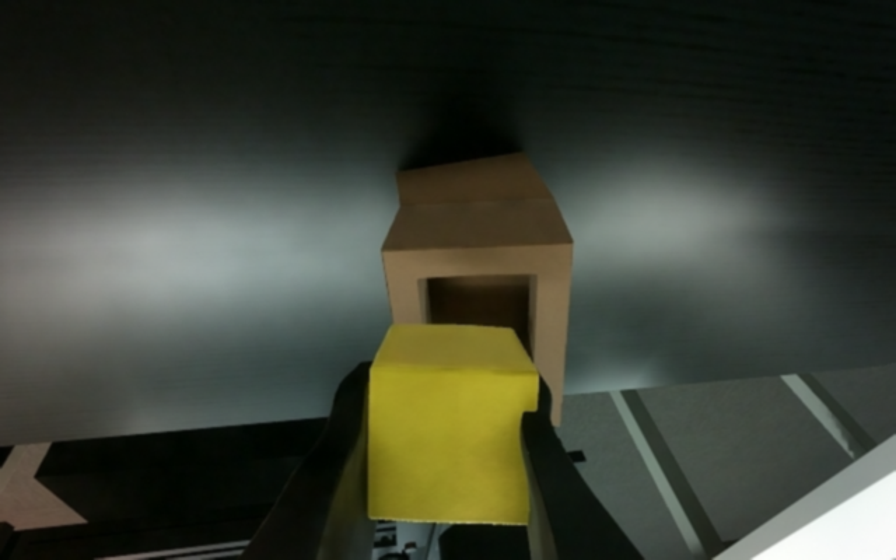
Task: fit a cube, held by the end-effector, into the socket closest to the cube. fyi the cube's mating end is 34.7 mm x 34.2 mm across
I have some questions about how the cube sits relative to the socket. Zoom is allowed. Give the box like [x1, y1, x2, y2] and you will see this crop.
[280, 190, 650, 560]
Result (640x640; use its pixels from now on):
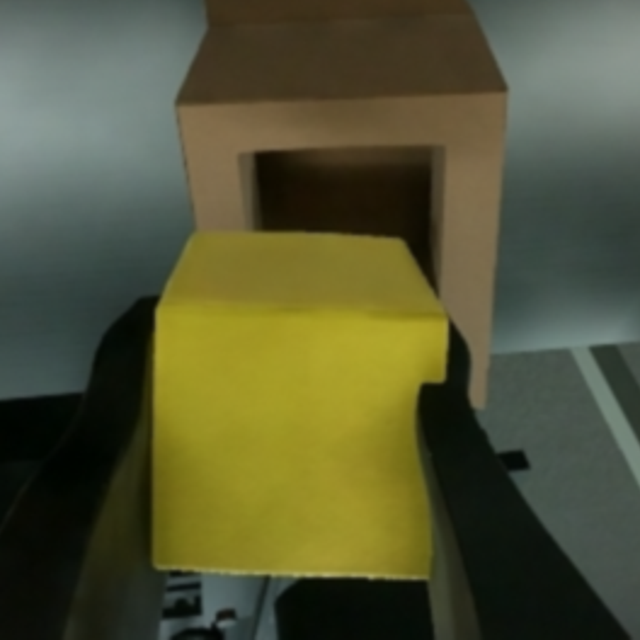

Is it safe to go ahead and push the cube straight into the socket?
Not yet. Tilt the cube's back end 21 degrees to the far side, pivoting on its leading end. Roll it 5 degrees counterclockwise, as seen from its back end. Move the cube 7.9 mm right. Then slide it straight in.

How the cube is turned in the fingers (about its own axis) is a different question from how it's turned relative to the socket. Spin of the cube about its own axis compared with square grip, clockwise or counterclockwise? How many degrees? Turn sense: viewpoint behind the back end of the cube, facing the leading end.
clockwise, 5 degrees

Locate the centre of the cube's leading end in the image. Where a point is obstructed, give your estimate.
(295, 332)

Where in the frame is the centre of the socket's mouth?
(343, 232)

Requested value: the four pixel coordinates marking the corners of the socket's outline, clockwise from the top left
(235, 150), (446, 142), (441, 305), (255, 308)

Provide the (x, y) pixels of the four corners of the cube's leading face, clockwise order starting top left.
(191, 227), (405, 234), (395, 434), (189, 426)

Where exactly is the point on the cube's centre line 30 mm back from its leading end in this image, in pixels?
(291, 426)

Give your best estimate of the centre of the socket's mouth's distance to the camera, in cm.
14.8 cm

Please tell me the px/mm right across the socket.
5.2

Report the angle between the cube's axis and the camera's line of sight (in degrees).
22 degrees

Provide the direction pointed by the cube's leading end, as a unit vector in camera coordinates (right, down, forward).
[0.02, -0.16, 0.99]

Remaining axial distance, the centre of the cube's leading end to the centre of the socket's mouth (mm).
27.7 mm

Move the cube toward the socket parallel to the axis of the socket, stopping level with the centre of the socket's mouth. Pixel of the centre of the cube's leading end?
(303, 233)

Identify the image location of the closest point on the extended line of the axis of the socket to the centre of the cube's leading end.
(343, 331)
